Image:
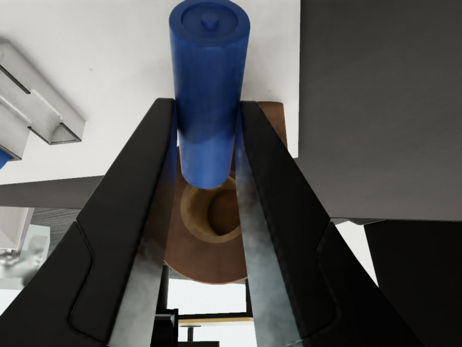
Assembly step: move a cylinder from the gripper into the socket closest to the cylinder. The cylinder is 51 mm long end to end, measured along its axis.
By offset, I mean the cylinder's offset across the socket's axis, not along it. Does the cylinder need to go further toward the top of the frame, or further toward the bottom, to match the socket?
Further toward the bottom
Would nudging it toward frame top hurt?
Yes
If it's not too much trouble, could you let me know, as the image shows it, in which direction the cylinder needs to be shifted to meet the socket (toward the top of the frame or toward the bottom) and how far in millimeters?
Toward the bottom of the frame, 9.1 mm
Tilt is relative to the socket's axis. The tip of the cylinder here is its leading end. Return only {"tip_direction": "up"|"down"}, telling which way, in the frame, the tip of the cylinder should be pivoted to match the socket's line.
{"tip_direction": "up"}
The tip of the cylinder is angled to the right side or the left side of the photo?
It is angled to the left side.
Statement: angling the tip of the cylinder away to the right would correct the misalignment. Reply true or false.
true
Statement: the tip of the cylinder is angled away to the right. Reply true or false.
false
